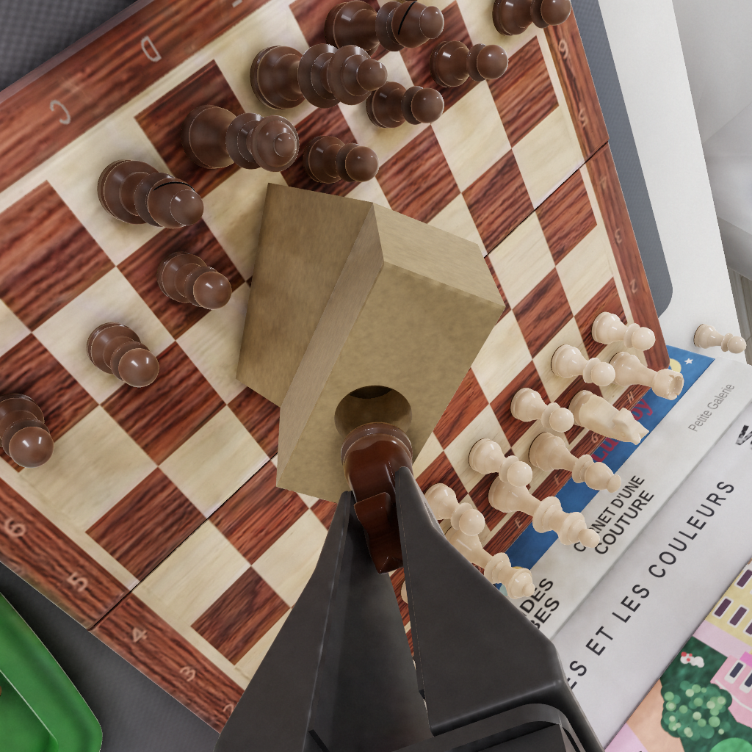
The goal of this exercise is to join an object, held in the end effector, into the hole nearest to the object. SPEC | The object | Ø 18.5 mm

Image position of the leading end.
(376, 450)
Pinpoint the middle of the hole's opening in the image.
(373, 417)
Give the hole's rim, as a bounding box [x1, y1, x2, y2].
[334, 385, 411, 448]
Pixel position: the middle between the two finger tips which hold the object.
(386, 497)
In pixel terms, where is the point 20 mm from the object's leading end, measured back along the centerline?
(382, 503)
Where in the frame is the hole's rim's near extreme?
(369, 385)
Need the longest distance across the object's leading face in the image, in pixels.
71 px
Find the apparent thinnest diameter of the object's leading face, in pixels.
55 px
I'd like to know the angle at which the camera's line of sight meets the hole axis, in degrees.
37°
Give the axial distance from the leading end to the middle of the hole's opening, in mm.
2.5 mm
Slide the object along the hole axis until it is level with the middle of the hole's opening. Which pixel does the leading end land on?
(375, 444)
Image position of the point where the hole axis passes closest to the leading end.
(373, 423)
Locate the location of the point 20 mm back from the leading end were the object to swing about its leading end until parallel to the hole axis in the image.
(382, 503)
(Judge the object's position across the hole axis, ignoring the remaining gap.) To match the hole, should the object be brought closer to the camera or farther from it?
Closer
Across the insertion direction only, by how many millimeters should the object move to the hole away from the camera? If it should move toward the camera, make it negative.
-8.7 mm
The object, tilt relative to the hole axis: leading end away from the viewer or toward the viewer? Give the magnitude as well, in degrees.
0°
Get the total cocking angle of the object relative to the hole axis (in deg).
0°
